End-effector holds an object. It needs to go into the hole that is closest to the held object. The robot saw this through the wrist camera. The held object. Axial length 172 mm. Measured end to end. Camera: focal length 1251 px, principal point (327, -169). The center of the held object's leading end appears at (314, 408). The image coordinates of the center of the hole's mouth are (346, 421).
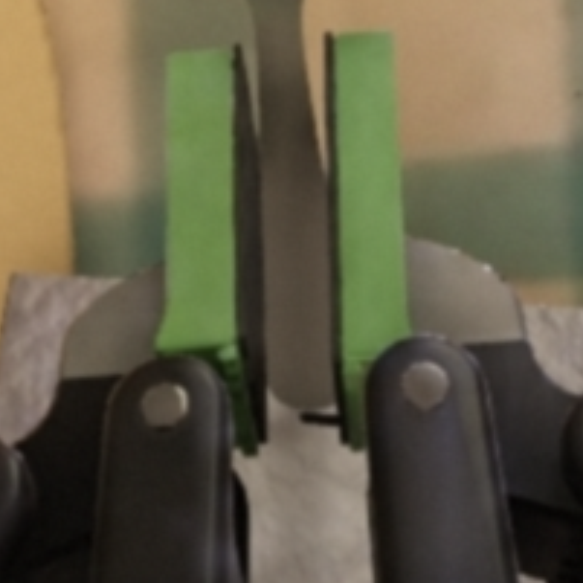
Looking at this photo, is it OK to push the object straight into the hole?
No. Swing the object's back end 8 degrees right and 13 degrees farther from the camera, pivoting on its leading end. Shift the object 5.9 mm right and 1.9 mm farther from the camera. Then slide it straight in.

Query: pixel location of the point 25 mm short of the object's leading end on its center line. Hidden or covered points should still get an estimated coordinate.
(307, 336)

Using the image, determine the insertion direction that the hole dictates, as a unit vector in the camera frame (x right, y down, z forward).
[-0.17, 0.85, 0.50]

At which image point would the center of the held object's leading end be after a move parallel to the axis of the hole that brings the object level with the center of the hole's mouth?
(311, 420)
